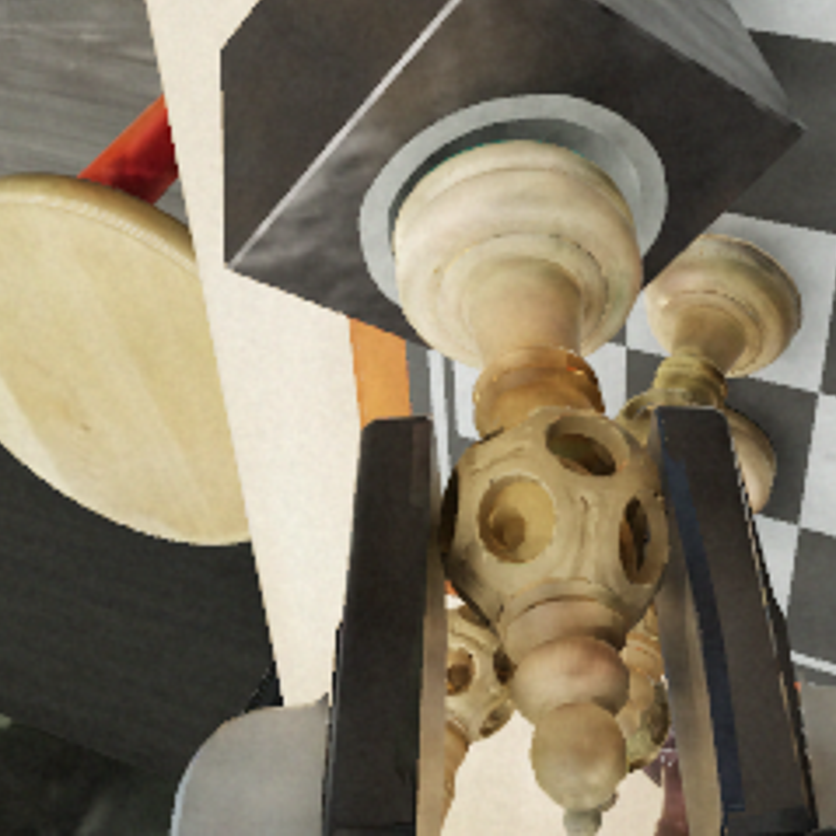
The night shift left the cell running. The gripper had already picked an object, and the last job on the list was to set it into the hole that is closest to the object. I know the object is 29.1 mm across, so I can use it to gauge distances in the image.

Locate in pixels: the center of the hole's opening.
(516, 220)
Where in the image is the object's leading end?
(514, 232)
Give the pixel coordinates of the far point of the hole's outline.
(540, 305)
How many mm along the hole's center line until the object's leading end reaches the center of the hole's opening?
6.2 mm
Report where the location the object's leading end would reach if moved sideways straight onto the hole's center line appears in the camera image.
(525, 254)
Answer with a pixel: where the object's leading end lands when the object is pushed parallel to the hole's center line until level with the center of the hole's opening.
(504, 198)
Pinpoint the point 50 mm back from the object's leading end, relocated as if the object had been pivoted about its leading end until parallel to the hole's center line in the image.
(619, 602)
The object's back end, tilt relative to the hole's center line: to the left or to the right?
left
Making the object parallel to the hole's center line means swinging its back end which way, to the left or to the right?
right
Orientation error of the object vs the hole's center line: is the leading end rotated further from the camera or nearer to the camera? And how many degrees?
further, 6 deg
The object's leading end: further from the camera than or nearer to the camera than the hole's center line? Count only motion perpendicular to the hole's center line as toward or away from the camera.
nearer
